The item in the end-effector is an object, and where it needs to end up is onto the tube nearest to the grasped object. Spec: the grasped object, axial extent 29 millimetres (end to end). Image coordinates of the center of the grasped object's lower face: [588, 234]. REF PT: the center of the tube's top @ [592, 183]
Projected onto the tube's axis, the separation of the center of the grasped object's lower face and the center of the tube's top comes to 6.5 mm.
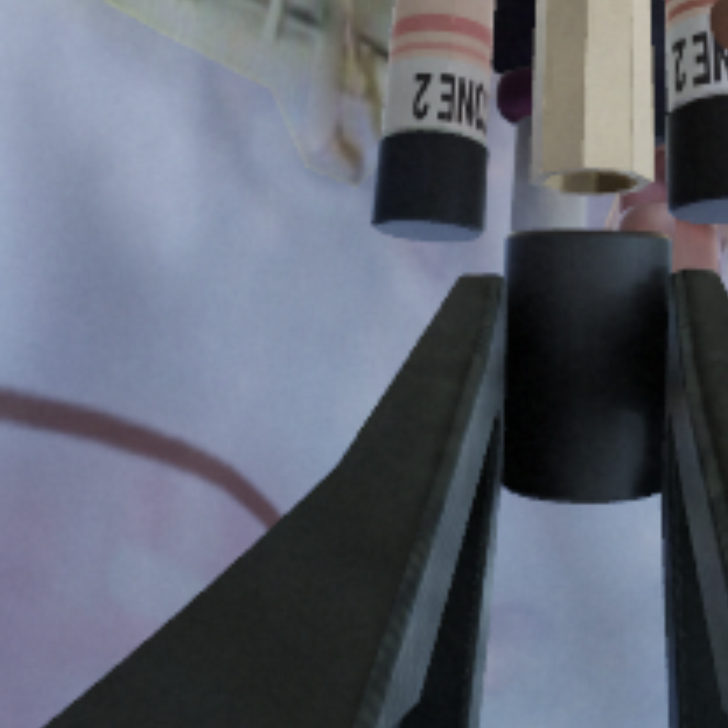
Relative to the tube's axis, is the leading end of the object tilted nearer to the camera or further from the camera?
nearer

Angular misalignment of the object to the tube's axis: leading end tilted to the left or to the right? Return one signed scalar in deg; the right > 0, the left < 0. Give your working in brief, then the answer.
Leading end at [588, 234]
20 mm back along its center line: [585, 410]
If it were straight, that would be at [585, 411]
The difference has a component of 1.0 px to the left
At about 9.32 px/mm, that's 1.0 / 9.32 = 0.1 mm
Its tail end leans asin(0.1 / 20) = 0° that way
=> 0

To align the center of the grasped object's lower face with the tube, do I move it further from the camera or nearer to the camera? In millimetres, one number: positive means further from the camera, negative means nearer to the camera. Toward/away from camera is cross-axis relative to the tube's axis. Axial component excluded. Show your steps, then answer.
Leading end at [588, 234], tube at [592, 183]
Gap along the axis ≈ 6.5 mm
Pushed straight on, it lands at [589, 178]
Its miss has a component of 4.4 px nearer to the camera
Scale that way ≈ 2.13 px/mm
Offset = 4.4 / 2.13 = 2.1 mm
=> 2.1
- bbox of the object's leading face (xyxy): [505, 228, 672, 239]
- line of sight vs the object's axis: 86°
